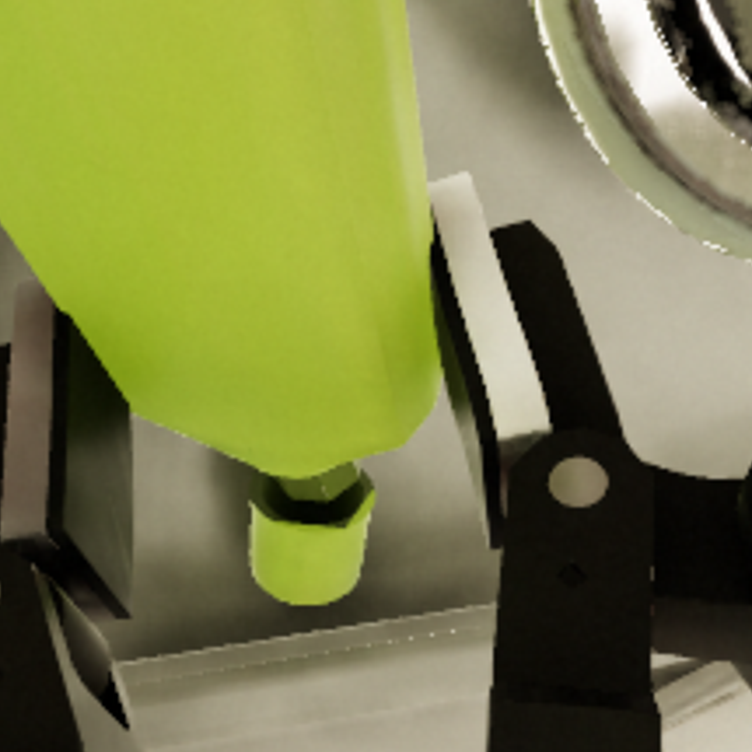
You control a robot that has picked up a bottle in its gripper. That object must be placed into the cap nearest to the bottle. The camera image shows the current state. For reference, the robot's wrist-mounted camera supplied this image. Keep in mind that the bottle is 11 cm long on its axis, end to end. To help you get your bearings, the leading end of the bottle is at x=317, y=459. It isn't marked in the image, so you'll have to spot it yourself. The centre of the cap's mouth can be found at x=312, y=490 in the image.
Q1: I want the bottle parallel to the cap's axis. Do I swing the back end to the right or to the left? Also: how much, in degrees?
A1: 12° right
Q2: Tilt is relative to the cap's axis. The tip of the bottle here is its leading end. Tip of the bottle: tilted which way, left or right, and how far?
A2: 12° to the right
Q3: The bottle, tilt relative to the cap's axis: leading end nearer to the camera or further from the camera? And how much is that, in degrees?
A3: 26° further
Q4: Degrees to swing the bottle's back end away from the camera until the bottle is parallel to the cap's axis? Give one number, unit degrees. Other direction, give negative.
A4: 26
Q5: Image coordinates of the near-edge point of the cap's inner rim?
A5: x=309, y=525
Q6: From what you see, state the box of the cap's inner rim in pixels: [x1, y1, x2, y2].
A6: [260, 457, 364, 525]
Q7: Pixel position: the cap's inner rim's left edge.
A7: x=260, y=485
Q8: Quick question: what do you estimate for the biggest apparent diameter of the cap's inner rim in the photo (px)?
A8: 104
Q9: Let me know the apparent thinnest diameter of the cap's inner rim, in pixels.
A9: 67
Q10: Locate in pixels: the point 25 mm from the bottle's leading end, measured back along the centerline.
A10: x=284, y=376
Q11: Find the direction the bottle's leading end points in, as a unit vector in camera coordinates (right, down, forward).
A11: [0.21, 0.41, 0.89]
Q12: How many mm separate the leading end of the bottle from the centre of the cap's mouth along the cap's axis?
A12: 6.0 mm
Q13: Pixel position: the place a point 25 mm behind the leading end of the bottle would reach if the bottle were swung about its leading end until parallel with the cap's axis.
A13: x=330, y=316
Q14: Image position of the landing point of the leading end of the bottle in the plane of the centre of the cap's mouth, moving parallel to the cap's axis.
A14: x=314, y=489
